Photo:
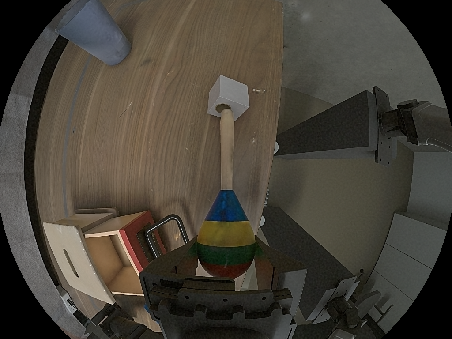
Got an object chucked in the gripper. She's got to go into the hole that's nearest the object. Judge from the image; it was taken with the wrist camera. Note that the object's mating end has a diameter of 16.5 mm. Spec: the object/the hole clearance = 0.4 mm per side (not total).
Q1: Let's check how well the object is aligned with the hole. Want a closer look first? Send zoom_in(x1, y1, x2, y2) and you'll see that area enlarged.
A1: zoom_in(170, 80, 270, 180)
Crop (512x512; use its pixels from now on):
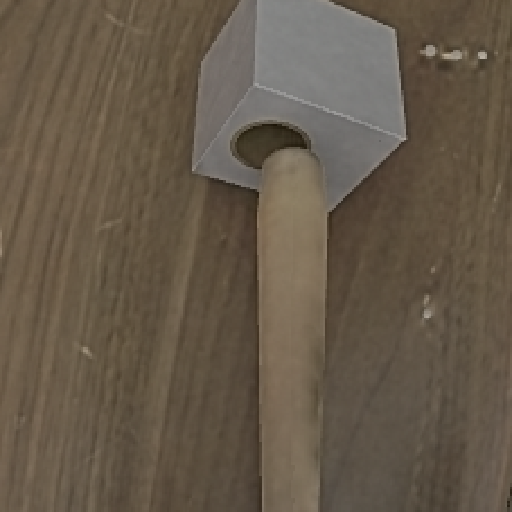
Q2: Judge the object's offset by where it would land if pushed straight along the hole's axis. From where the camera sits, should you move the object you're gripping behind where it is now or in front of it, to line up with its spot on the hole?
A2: In front
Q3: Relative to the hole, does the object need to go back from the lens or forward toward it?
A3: Forward toward the lens, 3.5 mm.
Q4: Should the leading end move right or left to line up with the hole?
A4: left
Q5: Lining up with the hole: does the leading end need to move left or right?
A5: left
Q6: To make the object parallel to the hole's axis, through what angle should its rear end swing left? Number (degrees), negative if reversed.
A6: 0
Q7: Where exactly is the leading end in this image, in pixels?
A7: (293, 159)
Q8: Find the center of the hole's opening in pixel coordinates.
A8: (270, 146)
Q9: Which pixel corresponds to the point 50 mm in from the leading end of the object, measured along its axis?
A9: (291, 341)
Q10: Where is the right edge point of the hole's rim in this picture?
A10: (306, 146)
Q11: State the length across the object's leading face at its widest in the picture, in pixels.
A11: 56 px
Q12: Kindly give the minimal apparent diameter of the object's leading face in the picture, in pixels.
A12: 33 px
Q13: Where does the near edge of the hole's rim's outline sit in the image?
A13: (270, 123)
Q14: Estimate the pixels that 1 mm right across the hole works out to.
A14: 4.1
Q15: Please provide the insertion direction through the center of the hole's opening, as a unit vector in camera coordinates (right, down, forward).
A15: [0.00, -0.96, 0.29]
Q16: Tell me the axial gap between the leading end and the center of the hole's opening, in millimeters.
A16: 1.5 mm
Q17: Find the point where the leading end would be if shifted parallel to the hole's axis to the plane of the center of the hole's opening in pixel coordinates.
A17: (293, 155)
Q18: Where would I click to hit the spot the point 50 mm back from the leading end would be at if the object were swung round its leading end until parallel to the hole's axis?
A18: (293, 340)
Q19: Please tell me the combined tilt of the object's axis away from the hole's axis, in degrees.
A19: 1°
